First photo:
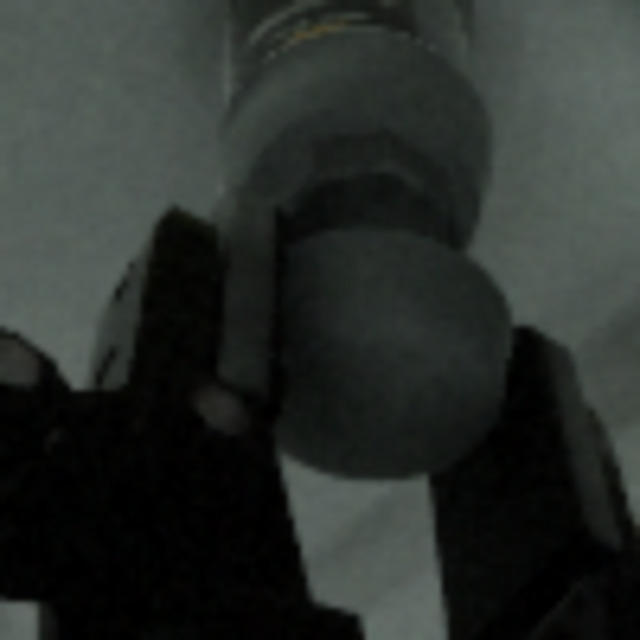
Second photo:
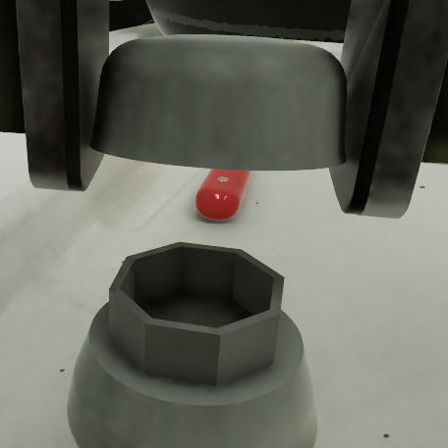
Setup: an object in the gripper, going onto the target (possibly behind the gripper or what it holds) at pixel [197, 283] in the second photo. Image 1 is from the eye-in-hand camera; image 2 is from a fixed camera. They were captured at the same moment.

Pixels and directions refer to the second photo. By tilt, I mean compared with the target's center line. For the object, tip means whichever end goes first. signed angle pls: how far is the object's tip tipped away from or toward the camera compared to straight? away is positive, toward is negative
-13°
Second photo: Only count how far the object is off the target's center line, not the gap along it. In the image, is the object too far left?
No
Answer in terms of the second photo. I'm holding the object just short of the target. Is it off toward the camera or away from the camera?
It's off toward the camera.
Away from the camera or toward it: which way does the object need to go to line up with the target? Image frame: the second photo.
away
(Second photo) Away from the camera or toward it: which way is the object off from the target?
toward
